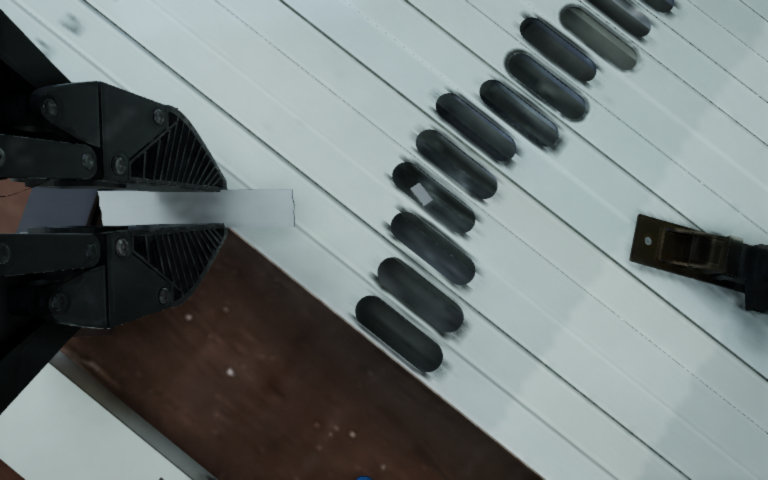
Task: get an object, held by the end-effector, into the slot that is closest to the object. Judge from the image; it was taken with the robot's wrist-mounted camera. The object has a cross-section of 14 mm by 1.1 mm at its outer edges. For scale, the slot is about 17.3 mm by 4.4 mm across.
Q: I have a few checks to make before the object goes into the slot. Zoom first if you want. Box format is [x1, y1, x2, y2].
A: [20, 140, 230, 350]
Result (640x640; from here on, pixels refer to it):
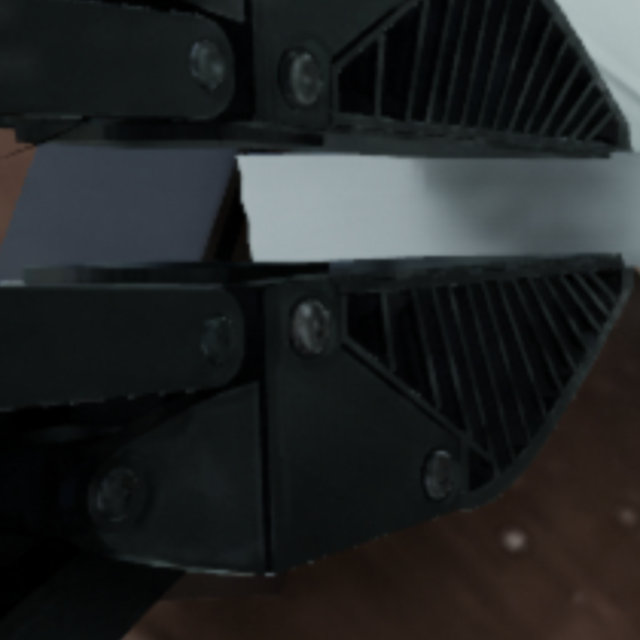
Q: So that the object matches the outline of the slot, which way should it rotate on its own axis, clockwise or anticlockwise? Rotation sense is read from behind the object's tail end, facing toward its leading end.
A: clockwise
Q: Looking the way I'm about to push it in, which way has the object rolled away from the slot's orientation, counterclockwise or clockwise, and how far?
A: Counterclockwise, 25°.
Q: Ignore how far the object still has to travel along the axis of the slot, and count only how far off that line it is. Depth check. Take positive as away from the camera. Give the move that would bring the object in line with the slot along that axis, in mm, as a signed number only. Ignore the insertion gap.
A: +9.1
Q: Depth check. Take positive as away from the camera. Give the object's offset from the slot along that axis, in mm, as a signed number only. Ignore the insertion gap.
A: -9.1
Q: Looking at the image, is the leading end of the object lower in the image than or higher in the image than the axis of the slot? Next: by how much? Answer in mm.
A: lower, 1.3 mm
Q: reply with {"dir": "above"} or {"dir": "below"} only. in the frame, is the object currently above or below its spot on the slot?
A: {"dir": "below"}
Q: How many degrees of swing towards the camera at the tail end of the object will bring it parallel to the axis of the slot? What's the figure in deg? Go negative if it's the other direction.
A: -10
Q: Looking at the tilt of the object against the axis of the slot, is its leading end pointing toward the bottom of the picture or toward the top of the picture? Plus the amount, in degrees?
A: down, 12°
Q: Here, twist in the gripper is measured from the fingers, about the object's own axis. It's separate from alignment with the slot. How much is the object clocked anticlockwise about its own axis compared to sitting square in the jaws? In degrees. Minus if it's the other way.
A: 11
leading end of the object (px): (246, 210)
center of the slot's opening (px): (242, 198)
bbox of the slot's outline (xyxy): [213, 131, 270, 264]
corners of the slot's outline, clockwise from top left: (255, 131), (270, 140), (229, 264), (213, 258)
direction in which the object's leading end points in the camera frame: [-0.99, 0.00, 0.10]
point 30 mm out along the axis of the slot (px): (470, 251)
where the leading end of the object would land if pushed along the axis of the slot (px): (203, 200)
